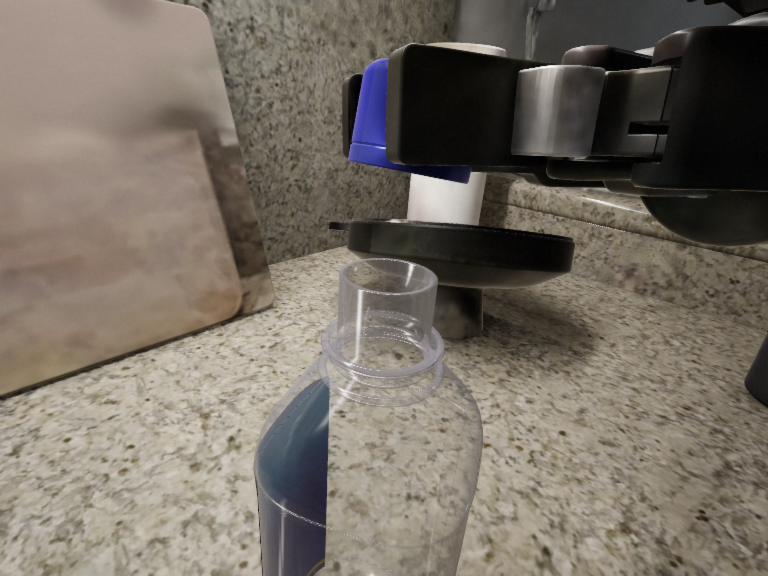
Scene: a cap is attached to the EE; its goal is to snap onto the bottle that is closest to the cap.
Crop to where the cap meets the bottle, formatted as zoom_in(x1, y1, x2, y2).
zoom_in(330, 110, 540, 320)
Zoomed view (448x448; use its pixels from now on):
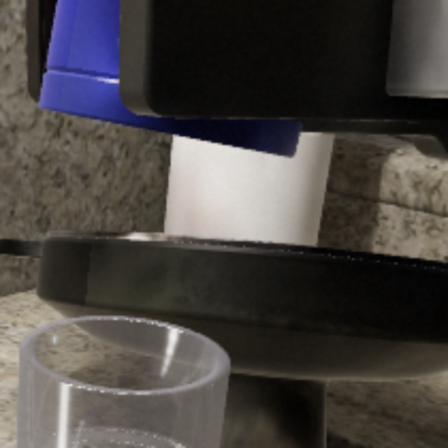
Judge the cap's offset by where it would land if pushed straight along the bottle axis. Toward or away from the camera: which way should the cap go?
Toward the camera
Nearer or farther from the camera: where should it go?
nearer
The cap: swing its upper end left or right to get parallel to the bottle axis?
left
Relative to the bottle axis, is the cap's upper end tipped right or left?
right
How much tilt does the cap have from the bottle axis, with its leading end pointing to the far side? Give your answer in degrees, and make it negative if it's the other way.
-8
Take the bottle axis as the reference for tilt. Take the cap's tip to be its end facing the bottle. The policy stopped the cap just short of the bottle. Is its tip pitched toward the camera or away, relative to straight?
Its tip is pitched toward the camera.
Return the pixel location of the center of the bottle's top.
(125, 352)
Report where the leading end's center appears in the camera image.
(166, 133)
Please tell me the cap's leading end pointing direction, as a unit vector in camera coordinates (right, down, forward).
[-0.18, 0.95, 0.26]
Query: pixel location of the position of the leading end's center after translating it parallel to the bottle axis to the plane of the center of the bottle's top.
(148, 325)
